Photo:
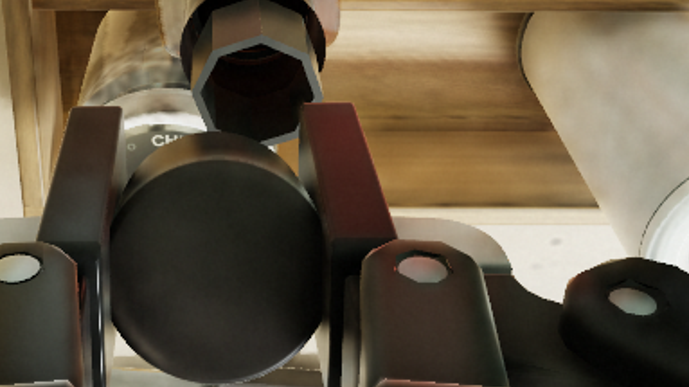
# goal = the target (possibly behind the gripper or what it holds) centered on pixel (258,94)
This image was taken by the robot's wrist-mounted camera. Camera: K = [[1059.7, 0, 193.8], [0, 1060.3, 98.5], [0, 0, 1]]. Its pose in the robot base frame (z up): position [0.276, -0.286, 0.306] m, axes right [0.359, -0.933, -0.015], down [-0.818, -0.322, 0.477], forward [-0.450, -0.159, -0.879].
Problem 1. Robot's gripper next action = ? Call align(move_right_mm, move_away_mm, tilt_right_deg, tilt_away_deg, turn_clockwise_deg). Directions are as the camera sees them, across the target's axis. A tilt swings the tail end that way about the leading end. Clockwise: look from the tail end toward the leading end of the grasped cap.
align(7.2, 0.1, -1, 19, 0)

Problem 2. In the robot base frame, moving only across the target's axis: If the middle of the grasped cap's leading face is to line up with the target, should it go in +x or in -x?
+x

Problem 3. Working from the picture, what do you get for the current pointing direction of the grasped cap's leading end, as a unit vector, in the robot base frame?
[-0.31, -0.11, -0.94]

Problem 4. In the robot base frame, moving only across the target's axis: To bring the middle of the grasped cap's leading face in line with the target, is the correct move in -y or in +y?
-y
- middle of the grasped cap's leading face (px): (214, 227)
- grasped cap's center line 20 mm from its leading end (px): (216, 276)
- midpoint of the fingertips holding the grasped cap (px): (213, 169)
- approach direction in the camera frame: [0.01, -0.48, 0.88]
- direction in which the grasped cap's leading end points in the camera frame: [0.01, -0.16, 0.99]
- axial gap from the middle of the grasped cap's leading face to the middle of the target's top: 37 mm
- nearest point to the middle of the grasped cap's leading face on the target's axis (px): (268, 226)
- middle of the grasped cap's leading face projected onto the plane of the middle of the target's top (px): (213, 95)
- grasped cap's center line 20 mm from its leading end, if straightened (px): (214, 327)
